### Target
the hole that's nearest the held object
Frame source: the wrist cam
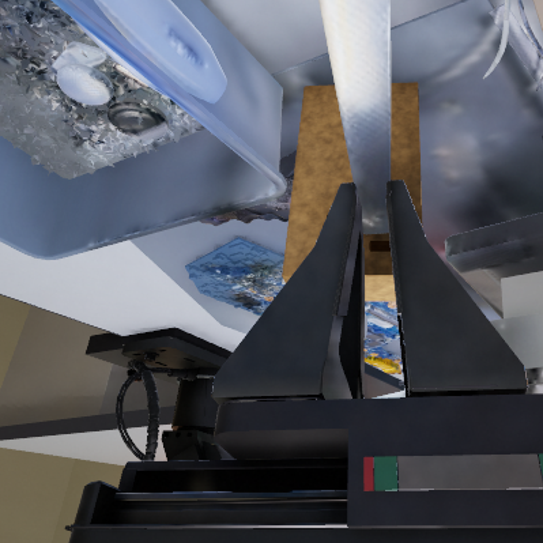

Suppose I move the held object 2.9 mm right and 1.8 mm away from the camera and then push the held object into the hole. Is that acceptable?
No. Tilt the held object's rear end 6 deg towards the camera, pivoting on its leading end. Roll it 4 deg clockwise, as seen from its rear end. Then make that move, and push it straight in.
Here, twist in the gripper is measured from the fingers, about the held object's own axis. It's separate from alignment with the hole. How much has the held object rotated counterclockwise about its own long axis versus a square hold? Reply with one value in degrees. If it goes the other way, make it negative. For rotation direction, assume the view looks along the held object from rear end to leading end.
1
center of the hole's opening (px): (386, 246)
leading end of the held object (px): (377, 232)
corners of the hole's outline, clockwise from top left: (369, 240), (404, 240), (404, 251), (369, 251)
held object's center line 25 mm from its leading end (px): (373, 183)
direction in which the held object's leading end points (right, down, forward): [0.09, 0.60, 0.79]
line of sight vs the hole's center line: 28 deg
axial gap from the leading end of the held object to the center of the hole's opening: 13.7 mm
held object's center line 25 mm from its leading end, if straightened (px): (373, 190)
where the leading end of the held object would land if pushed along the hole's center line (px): (378, 251)
